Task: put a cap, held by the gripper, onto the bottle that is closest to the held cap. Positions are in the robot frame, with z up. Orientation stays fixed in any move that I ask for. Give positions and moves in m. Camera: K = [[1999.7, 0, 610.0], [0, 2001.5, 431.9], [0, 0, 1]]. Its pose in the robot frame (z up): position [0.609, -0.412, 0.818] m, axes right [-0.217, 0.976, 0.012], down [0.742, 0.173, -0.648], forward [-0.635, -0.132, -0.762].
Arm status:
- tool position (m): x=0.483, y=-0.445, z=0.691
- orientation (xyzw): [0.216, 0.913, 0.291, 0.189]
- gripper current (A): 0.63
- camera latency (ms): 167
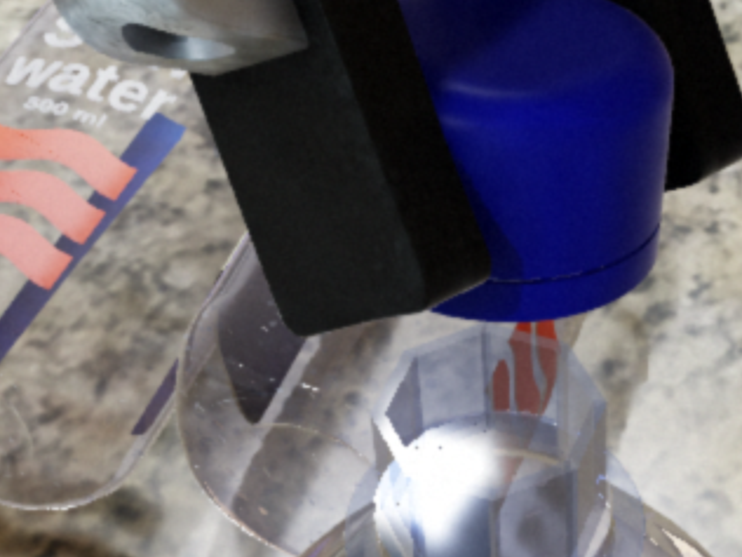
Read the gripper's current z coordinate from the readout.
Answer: 0.691 m
